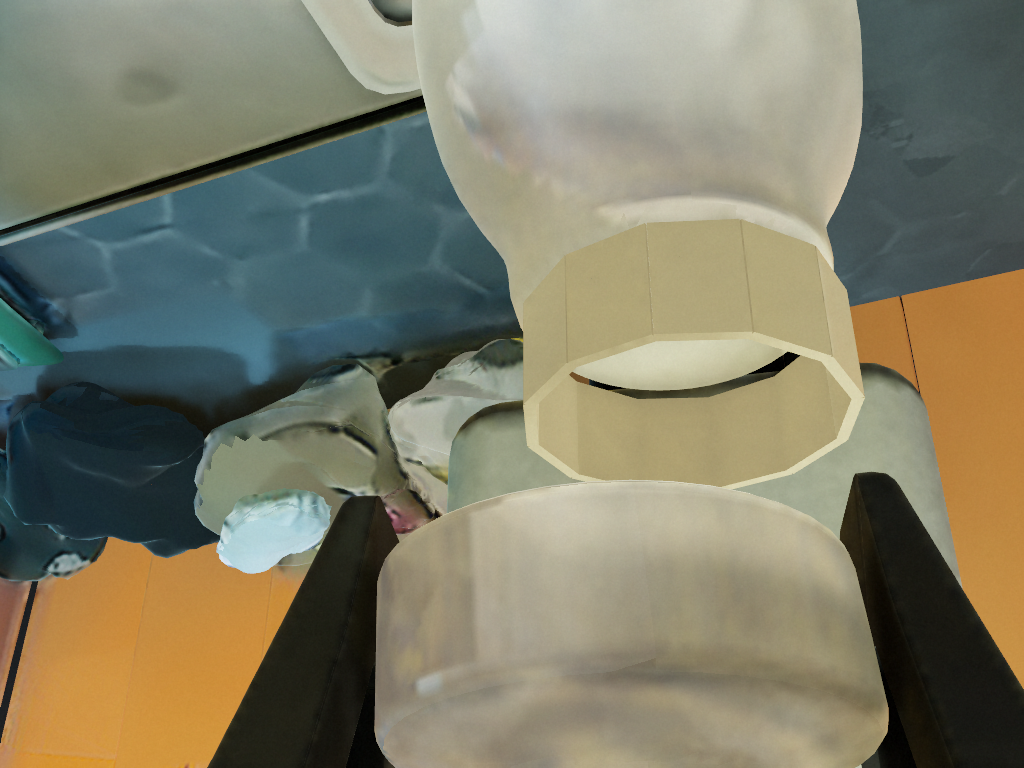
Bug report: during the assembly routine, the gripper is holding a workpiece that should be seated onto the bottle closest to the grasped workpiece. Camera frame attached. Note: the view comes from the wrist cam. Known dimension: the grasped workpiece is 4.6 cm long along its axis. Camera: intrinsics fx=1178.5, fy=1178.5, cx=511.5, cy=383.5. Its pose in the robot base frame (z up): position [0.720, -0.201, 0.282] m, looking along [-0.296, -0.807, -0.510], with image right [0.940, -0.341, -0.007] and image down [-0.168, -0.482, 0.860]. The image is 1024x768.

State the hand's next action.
Shift the workpiece 9 mm right and 16 mm away from the camera. Then guide it straight on.

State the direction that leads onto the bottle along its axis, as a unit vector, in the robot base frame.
[0.00, 0.00, -1.00]

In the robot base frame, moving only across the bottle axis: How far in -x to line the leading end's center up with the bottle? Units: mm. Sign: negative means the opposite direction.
-5

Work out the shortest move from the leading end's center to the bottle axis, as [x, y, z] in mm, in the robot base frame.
[5.3, -17.5, 0.0]

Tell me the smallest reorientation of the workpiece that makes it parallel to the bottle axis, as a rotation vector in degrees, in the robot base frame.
[1, 0, 0]

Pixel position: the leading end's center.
(612, 577)

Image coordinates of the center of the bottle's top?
(689, 422)

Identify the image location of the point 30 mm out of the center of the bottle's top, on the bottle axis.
(710, 679)

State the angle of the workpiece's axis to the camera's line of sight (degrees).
68°

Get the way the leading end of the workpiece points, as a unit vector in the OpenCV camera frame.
[0.02, -0.85, 0.53]

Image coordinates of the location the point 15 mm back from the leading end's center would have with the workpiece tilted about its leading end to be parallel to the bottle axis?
(618, 738)

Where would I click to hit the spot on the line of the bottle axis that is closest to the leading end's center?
(706, 629)

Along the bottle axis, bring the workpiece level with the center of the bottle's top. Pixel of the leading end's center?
(603, 354)
